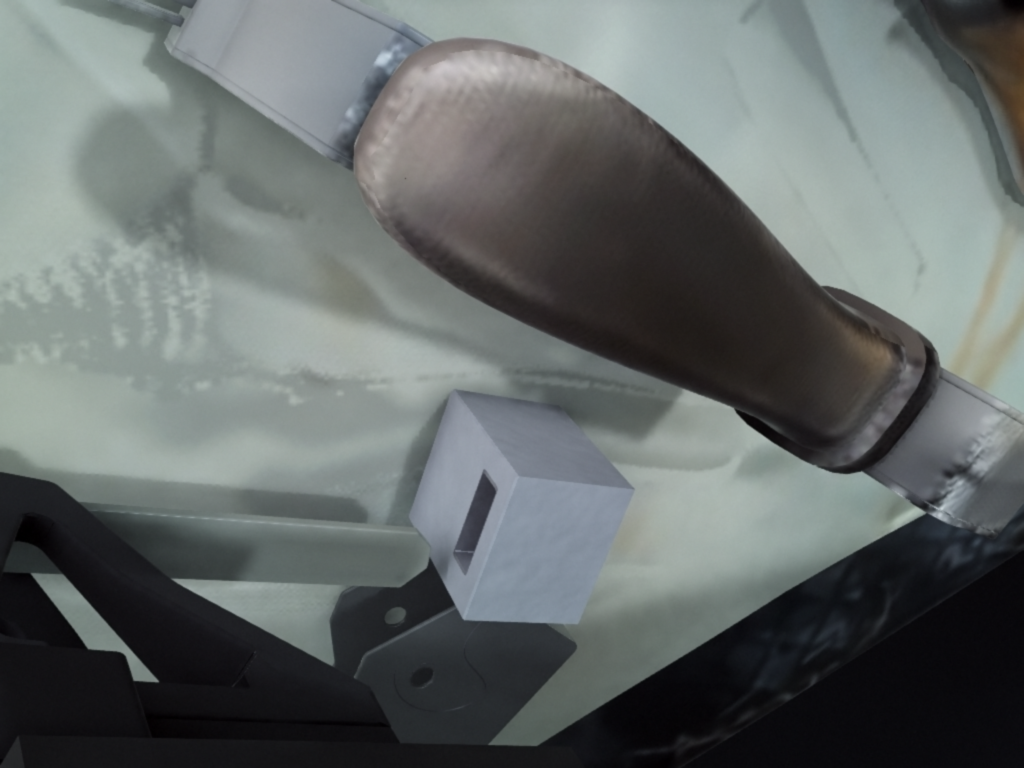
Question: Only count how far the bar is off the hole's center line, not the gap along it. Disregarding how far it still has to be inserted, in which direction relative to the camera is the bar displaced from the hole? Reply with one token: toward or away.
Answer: away
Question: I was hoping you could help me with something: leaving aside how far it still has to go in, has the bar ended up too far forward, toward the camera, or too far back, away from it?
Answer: back
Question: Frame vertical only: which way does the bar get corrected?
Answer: Toward the top
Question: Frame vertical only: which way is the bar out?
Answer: Toward the bottom
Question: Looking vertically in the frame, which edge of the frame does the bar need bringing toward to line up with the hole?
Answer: The top edge
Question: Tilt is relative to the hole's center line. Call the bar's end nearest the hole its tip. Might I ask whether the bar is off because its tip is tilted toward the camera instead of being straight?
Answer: No
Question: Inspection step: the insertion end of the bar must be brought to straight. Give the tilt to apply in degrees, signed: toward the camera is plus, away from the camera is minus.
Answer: 2°
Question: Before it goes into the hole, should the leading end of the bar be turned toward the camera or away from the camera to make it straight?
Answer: toward
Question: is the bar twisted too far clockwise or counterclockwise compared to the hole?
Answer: clockwise
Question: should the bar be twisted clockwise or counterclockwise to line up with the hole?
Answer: counterclockwise
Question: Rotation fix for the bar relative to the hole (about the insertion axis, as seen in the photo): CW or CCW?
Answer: CCW
